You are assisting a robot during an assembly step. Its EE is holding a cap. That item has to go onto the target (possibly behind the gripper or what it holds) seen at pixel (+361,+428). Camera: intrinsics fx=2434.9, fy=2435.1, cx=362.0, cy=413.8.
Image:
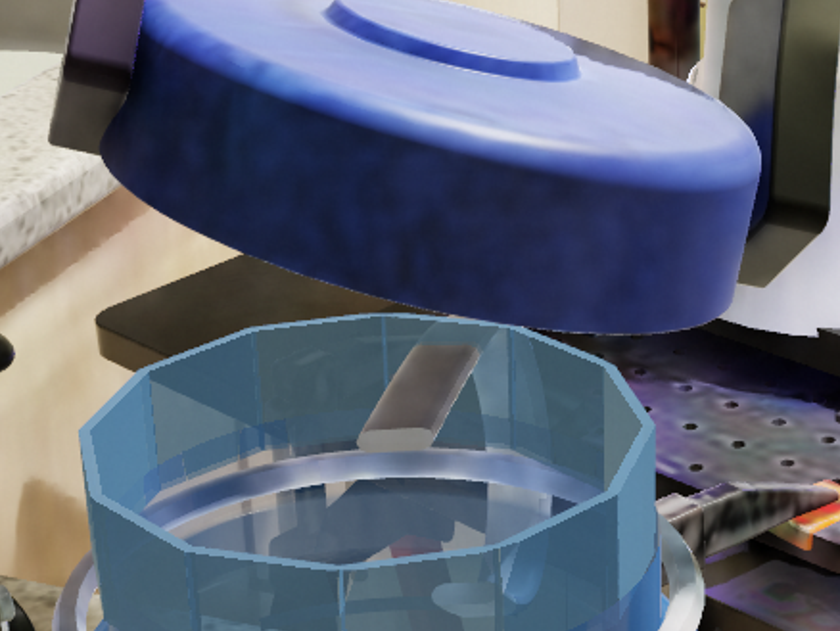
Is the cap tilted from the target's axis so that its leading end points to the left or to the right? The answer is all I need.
left

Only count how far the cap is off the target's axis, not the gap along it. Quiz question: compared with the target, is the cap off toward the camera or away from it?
Away from it

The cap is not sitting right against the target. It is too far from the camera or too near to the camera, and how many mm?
Too far from the camera, by 5.9 mm.

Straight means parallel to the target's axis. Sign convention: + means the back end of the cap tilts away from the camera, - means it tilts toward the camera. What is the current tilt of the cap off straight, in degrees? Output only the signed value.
+4.3

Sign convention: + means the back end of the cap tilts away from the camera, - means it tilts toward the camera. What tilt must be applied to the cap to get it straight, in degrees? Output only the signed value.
-4.3

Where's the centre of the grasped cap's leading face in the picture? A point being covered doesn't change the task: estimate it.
[417, 222]

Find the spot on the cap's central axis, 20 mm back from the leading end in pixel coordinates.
[458, 54]

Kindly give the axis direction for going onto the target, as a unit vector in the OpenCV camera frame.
[0.05, 0.90, 0.44]

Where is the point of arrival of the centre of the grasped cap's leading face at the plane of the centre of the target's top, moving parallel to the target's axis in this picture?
[424, 402]
